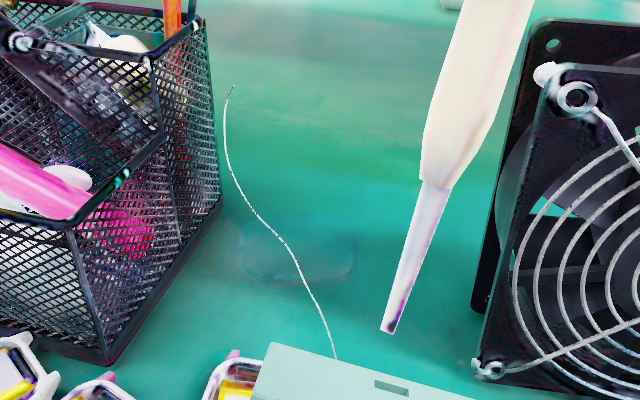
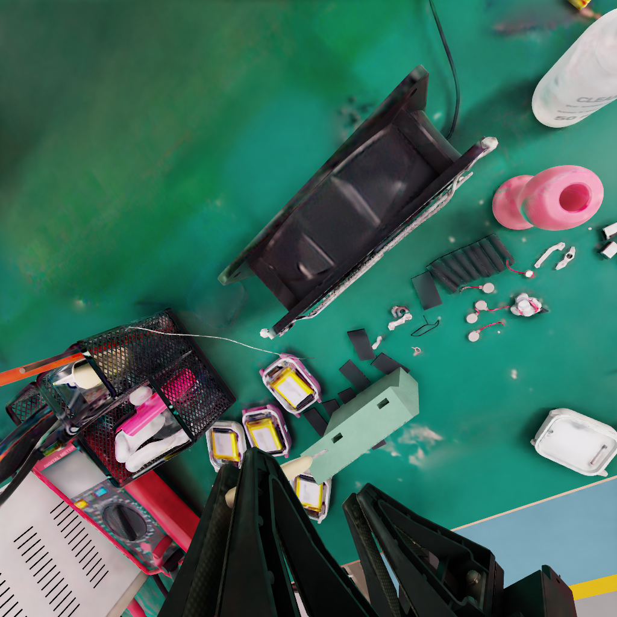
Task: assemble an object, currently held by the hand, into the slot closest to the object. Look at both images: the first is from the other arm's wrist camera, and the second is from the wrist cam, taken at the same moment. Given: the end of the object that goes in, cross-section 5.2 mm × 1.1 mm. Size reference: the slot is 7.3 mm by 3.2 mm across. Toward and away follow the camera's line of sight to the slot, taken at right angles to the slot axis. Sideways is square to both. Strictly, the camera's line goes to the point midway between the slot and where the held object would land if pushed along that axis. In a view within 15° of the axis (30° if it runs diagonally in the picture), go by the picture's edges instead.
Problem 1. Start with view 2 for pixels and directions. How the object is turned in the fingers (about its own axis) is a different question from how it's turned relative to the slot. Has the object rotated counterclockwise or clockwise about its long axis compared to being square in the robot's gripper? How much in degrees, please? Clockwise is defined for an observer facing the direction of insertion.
13° clockwise
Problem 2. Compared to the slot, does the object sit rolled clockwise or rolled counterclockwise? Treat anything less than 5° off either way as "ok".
clockwise
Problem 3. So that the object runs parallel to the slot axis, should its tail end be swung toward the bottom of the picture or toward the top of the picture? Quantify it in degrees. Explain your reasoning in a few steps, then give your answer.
Leading end at (326, 450)
50 mm back along its center line: (291, 468)
If it were straight, that would be at (289, 467)
The difference has a component of 2.6 px toward the bottom of the picture
At about 2.42 px/mm, that's 2.6 / 2.42 = 1.1 mm
Its tail end leans asin(1.1 / 50) = 1° that way, so its leading end points toward the top of the picture
Final answer: 1° up
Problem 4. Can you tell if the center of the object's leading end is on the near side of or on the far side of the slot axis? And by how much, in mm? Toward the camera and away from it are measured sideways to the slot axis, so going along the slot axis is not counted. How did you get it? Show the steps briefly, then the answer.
View 2: leading end at (326, 450), slot at (337, 438)
View 1: leading end at (386, 331), slot at (391, 388)
Let g be the gap along the axis, d the offset away from view 2's camera, and s the offset downward in view 2
s ≈ 3.9 mm
In view 2 it looks 8.0 mm out along the axis: 0.33 g + 0.94 d - 0.02 s = 8.0
In view 1 it looks 9.6 mm out along the axis: 0.88 g + 0.01 d - 0.47 s = 9.6
Solving: g = 12.9 mm, d = 4.0 mm
Final answer: 4.0 mm to the far side
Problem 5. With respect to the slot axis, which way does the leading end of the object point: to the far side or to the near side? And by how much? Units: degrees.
1° to the far side
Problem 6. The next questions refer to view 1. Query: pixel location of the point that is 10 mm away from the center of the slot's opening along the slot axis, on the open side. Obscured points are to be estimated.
(405, 345)
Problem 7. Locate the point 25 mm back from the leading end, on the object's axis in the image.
(427, 212)
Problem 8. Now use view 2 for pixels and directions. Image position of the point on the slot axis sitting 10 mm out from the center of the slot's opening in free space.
(331, 440)
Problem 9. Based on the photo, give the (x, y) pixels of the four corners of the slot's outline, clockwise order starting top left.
(330, 439), (340, 432), (343, 436), (333, 443)
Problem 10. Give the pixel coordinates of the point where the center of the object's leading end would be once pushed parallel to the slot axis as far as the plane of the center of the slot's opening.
(333, 447)
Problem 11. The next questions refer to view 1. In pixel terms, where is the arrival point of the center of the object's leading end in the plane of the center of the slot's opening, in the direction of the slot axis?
(368, 389)
